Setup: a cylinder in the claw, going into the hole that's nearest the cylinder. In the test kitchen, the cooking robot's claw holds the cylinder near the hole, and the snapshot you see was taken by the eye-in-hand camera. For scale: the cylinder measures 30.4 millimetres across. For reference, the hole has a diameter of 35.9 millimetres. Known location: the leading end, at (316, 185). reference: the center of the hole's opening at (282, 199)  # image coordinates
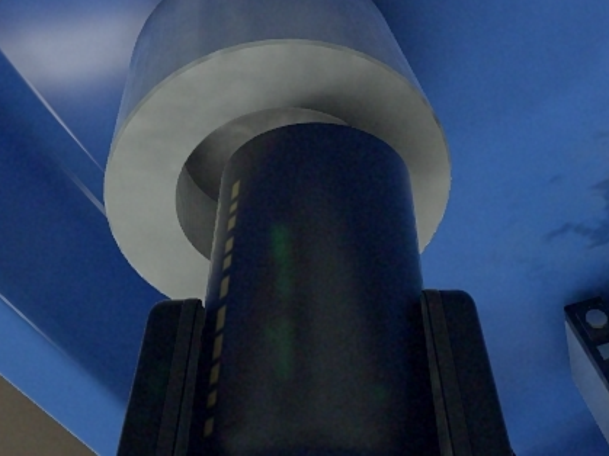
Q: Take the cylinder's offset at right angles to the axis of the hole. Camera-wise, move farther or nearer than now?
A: Farther
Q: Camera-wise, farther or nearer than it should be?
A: Nearer
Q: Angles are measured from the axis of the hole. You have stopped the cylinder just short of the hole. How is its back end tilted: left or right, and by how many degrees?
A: Left, 9°
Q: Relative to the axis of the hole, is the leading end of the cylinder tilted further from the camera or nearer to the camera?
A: Nearer
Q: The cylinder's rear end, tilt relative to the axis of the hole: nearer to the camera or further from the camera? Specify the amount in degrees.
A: 13° further
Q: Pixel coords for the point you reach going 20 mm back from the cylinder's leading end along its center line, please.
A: (315, 293)
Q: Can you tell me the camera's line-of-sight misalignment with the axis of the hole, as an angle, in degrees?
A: 37
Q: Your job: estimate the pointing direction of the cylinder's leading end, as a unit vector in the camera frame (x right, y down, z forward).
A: [0.01, -0.68, 0.73]
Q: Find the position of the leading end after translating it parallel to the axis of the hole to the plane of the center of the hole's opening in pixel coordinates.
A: (312, 170)
